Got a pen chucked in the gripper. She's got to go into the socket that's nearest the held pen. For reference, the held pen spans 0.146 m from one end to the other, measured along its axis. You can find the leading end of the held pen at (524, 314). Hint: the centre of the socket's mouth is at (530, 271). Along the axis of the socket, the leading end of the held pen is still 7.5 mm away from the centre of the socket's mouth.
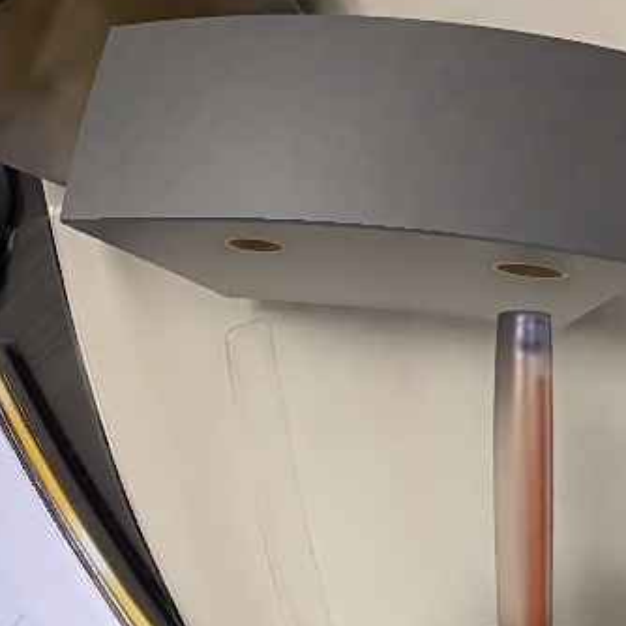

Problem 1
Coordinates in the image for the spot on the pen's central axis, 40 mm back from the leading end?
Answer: (524, 545)
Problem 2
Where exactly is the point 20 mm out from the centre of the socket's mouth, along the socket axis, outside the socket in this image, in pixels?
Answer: (515, 385)
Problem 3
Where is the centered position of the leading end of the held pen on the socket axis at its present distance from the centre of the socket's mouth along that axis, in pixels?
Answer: (524, 313)
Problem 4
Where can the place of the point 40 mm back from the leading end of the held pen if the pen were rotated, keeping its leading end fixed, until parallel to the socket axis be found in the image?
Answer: (496, 541)
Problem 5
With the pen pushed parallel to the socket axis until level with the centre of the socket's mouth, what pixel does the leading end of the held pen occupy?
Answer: (529, 272)
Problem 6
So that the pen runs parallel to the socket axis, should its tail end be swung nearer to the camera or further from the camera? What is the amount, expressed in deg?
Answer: further, 4 deg
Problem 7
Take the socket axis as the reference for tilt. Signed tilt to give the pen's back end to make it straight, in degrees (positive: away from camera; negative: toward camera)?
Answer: +4°
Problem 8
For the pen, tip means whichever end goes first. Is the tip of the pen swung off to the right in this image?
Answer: No.
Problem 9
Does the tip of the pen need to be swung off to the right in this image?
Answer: Yes.
